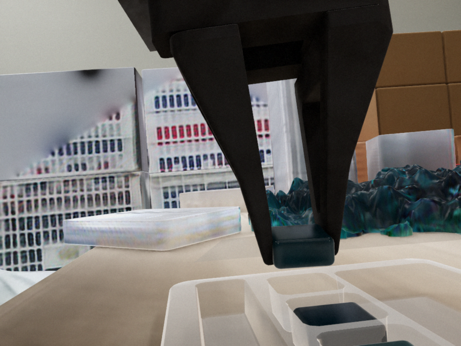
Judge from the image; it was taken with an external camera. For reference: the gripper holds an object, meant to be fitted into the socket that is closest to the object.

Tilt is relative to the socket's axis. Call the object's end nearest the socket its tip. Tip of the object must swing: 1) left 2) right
2
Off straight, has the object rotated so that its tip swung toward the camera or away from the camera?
Away from the camera
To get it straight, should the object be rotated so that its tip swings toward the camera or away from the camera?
Toward the camera
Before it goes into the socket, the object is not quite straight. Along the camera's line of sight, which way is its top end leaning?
Toward the camera
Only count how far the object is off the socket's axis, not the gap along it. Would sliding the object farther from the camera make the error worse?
Yes
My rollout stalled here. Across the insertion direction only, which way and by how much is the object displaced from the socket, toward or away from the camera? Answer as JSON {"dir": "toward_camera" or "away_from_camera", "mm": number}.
{"dir": "away_from_camera", "mm": 2.2}
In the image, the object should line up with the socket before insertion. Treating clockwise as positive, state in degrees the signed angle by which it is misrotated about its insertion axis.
+6°
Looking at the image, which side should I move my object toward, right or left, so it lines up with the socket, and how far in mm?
Right, 0.8 mm
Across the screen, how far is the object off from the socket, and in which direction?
0.8 mm to the left
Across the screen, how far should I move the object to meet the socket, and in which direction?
0.8 mm to the right
